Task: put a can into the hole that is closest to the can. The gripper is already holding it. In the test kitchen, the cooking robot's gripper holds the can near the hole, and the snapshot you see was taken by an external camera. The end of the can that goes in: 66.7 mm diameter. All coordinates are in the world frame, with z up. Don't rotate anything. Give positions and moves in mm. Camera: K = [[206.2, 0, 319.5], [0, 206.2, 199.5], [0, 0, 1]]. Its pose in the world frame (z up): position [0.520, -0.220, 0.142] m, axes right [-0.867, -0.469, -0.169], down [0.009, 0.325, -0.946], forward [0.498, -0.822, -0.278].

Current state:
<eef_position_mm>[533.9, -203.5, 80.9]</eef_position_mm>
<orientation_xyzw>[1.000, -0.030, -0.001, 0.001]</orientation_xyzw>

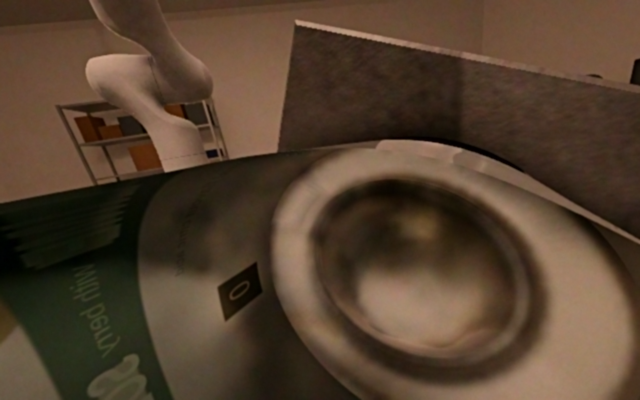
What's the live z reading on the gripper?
80.9 mm
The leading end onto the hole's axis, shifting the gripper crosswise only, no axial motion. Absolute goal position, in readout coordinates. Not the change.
[533.7, -203.5, 80.3]
